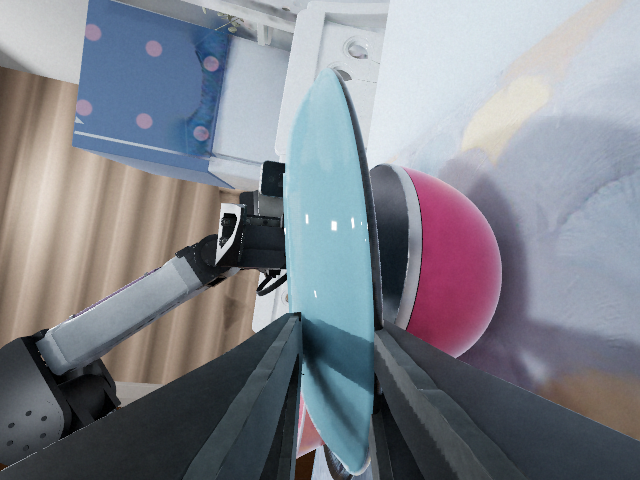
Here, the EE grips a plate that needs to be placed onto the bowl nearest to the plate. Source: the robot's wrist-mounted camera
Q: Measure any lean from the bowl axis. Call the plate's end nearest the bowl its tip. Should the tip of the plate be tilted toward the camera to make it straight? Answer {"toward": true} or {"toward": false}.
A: {"toward": false}

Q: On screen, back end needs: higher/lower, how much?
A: Higher, 12°

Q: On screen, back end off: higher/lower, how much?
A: Lower, 12°

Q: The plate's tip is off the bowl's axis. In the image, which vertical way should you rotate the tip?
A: Down

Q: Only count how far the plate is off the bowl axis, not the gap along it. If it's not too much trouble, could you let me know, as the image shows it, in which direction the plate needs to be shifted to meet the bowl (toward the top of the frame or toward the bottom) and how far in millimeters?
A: Toward the top of the frame, 1.0 mm

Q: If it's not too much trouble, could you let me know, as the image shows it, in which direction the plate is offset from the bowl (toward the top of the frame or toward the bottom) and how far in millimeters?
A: Toward the bottom of the frame, 1.0 mm

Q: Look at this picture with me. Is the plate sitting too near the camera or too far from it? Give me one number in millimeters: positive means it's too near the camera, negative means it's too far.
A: +9.2 mm
